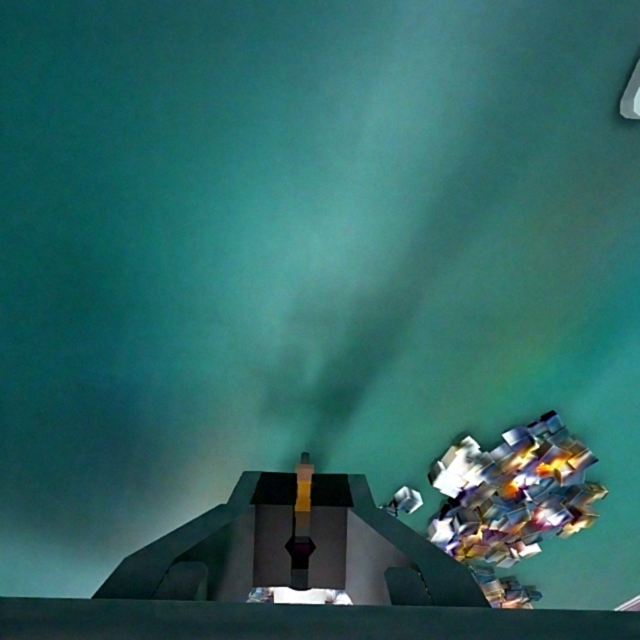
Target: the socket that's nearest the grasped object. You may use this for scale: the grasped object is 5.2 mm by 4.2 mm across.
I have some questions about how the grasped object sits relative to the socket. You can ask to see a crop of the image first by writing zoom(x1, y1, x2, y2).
zoom(240, 440, 390, 590)
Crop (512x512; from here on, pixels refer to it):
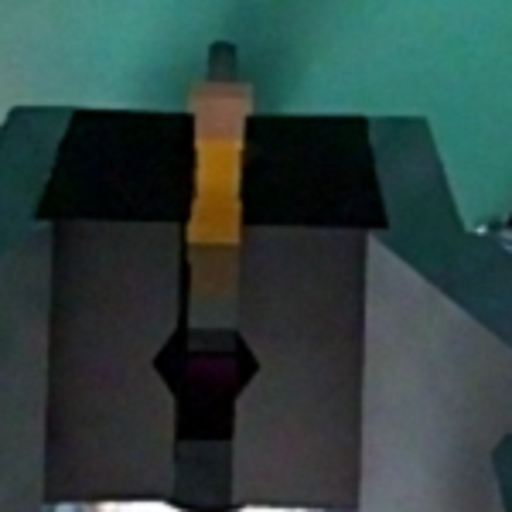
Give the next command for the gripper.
Swing the grasped object's back end 22° toward the viewer, pivoting on its leading end. Then guide it straight in.
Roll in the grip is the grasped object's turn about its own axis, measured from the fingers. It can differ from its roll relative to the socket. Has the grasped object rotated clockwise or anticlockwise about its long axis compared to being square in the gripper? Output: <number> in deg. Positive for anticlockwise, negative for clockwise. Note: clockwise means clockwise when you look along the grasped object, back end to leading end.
0
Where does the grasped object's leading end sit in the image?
(214, 306)
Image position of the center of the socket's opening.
(212, 394)
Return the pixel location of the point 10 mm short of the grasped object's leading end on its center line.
(217, 184)
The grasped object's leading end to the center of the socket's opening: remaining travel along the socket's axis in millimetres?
12 mm
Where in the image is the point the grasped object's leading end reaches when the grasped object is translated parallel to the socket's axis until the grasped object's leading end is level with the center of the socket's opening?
(209, 390)
